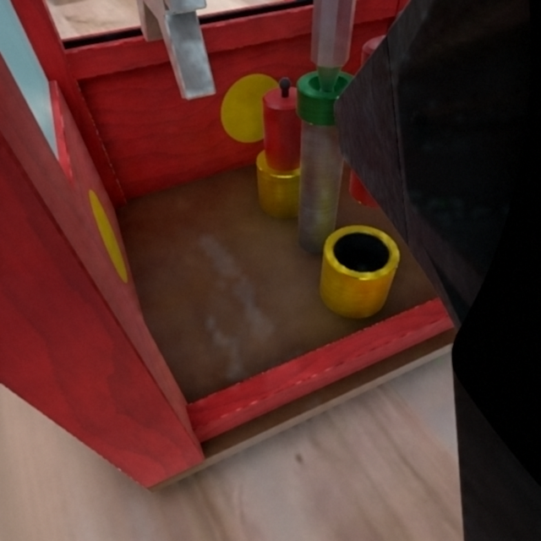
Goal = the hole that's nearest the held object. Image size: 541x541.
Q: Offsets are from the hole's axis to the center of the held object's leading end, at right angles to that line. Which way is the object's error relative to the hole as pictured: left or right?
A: Right

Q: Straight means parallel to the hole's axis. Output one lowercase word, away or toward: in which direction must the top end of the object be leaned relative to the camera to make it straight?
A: toward

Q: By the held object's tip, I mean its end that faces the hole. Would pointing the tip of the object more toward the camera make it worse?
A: Yes

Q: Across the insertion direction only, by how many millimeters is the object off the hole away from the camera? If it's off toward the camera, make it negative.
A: +3.7 mm

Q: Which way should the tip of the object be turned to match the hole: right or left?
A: Left
